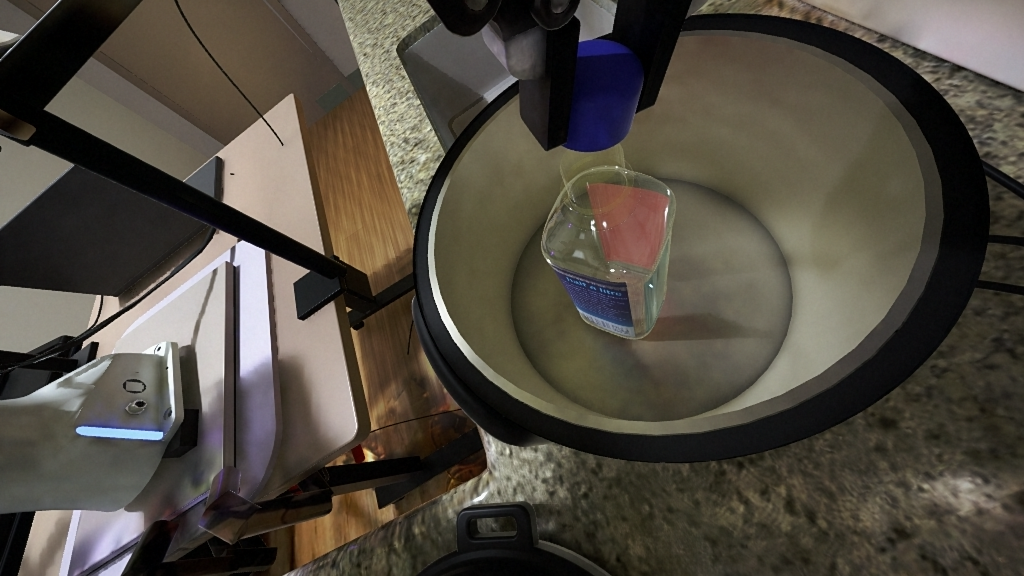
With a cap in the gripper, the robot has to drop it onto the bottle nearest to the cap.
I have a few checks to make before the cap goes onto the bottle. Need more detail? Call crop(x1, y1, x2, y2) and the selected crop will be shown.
crop(510, 20, 710, 220)
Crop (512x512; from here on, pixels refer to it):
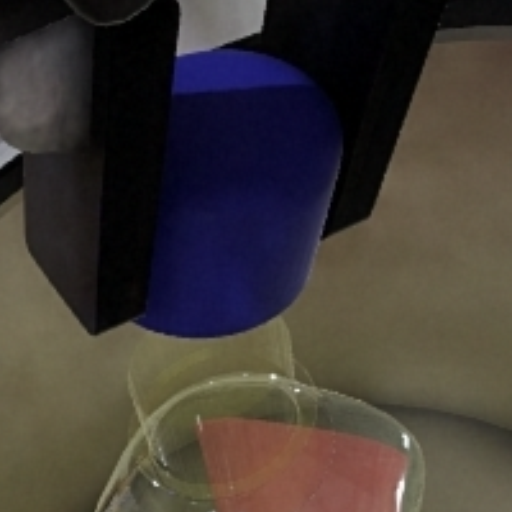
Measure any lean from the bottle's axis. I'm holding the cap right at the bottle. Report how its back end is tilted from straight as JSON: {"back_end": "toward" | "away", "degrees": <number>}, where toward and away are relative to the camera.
{"back_end": "toward", "degrees": 3}
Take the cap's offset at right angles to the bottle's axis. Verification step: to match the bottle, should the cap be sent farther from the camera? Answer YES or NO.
NO
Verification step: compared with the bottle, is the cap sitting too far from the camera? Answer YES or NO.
YES
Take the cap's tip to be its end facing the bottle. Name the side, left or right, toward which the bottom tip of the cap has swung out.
left
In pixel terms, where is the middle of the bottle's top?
(206, 359)
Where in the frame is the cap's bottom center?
(198, 255)
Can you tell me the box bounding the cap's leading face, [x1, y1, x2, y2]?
[88, 178, 311, 340]
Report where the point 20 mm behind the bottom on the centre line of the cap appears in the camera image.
(219, 115)
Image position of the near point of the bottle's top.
(219, 422)
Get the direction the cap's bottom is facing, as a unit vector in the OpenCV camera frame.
[0.09, 0.37, 0.92]
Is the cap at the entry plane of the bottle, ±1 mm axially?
No
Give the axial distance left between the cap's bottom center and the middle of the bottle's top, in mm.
16.2 mm
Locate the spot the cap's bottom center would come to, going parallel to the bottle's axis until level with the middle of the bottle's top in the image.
(215, 338)
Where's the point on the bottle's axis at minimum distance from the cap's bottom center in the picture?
(188, 279)
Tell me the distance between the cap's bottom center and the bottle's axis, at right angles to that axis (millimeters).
4.3 mm
